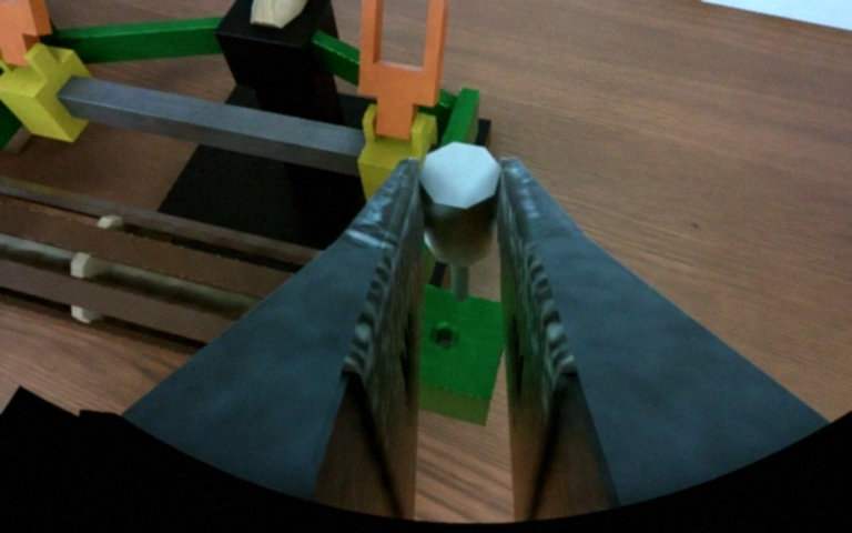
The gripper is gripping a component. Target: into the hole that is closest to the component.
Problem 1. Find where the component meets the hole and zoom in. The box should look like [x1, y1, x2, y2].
[400, 230, 540, 370]
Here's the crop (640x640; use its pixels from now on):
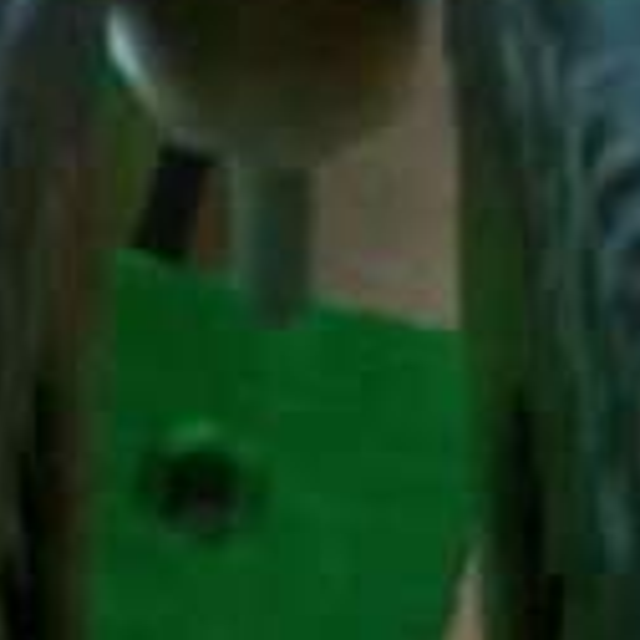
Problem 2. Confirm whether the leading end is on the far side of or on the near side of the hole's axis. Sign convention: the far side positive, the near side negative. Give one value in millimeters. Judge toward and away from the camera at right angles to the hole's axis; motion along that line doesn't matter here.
+6.5
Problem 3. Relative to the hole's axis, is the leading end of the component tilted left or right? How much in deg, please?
Right, 1°
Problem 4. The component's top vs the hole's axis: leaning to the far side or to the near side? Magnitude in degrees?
Near side, 2°
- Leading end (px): [276, 319]
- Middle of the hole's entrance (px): [201, 485]
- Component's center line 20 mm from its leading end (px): [275, 155]
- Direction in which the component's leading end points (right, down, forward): [0.06, 0.47, 0.88]
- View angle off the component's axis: 25°
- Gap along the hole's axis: 8.9 mm
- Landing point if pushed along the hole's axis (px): [275, 385]
